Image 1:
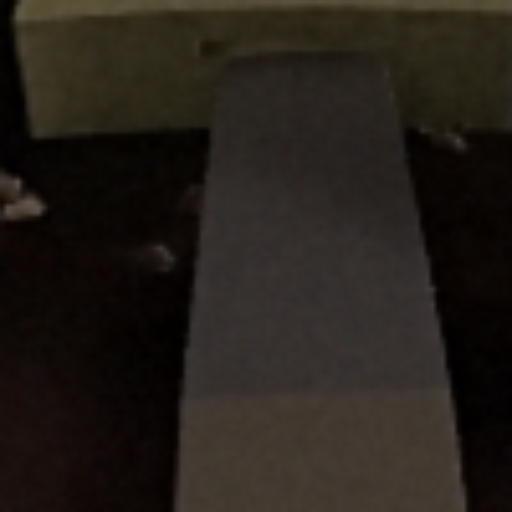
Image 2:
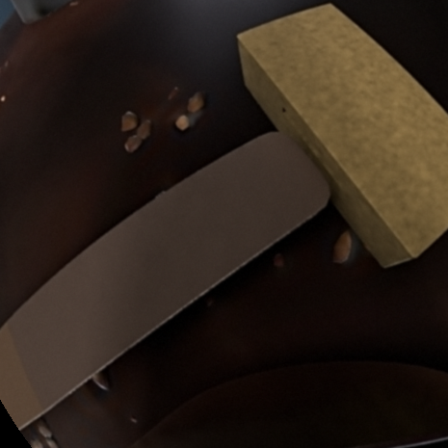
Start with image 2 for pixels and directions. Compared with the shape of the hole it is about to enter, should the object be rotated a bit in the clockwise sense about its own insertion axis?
Yes
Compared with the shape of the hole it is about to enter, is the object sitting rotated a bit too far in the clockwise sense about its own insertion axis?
No
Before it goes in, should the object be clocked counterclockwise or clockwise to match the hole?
clockwise
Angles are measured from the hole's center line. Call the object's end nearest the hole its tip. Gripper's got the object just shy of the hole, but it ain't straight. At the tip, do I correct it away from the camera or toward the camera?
Toward
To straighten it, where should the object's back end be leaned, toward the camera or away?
It should be leaned away from the camera.
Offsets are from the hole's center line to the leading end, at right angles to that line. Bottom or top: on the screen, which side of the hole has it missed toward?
bottom
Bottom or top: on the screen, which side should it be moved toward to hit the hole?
top
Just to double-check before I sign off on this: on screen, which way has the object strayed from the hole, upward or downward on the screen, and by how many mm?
Downward, 3.2 mm
